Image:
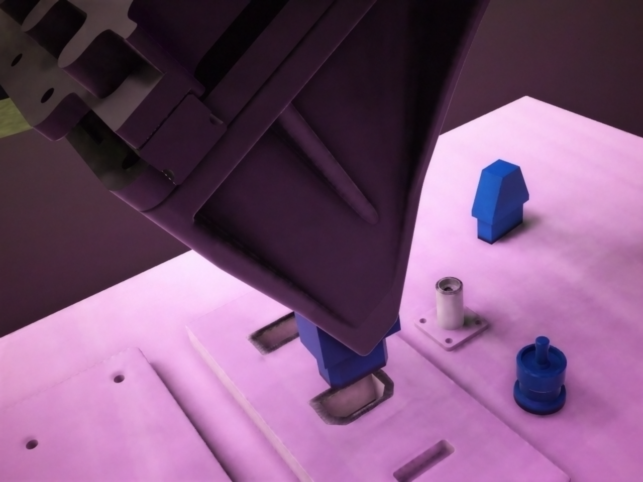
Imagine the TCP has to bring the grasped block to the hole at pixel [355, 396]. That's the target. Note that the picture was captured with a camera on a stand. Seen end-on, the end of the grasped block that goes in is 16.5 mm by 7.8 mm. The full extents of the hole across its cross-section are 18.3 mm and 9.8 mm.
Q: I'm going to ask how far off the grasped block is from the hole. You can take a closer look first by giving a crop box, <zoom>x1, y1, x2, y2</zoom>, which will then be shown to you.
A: <zoom>240, 252, 470, 482</zoom>
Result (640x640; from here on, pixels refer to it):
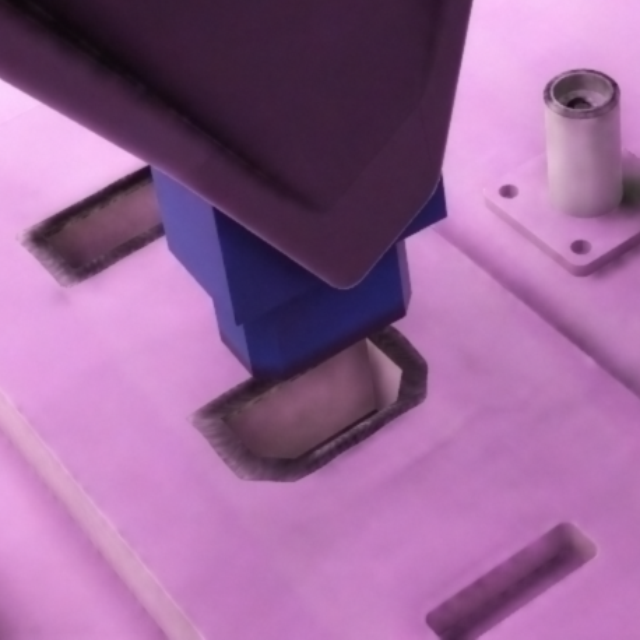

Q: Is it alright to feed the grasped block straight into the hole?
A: Not yet. Turn the grasped block 4 degrees anticlockwise, as seen from its top. Shift the grasped block 1 mm to the left and 13 mm away from the viewer. Then slide it straight in.

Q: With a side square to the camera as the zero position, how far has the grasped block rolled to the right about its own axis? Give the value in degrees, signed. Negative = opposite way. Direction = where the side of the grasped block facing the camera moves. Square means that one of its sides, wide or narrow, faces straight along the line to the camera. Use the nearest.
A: 25

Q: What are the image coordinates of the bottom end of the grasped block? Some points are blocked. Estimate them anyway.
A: [322, 322]

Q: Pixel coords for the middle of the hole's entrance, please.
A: [321, 401]

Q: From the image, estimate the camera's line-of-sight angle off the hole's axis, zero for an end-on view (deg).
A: 43 degrees

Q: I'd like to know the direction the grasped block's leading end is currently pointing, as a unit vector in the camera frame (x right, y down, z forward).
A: [0.15, 0.82, 0.56]

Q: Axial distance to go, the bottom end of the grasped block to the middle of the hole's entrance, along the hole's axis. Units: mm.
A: 23 mm

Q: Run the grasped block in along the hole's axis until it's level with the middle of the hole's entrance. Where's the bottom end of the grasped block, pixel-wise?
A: [348, 497]

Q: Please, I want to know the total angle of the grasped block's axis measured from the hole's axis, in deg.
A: 1 degree
